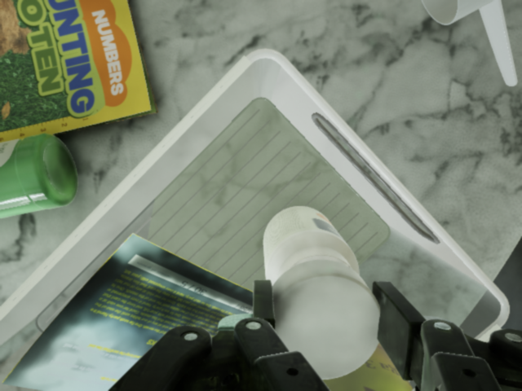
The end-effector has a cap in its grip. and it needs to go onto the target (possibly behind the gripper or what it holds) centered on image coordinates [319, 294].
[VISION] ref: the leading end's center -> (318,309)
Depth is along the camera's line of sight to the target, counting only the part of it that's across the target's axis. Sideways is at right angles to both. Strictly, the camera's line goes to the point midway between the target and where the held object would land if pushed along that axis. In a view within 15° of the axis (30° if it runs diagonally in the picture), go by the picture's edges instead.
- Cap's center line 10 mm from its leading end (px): (322,321)
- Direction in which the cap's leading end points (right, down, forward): [-0.03, -0.19, 0.98]
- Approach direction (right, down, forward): [-0.02, -0.18, 0.98]
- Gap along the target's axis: 21 mm
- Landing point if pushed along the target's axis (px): (311,290)
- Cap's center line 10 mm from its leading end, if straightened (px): (322,321)
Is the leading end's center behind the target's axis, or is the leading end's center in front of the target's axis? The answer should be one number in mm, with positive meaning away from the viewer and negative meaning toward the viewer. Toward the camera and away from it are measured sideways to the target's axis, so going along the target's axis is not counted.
-3
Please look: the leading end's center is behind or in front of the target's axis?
In front
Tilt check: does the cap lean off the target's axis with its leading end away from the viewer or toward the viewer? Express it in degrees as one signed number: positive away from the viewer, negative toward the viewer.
-1
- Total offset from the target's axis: 5 mm
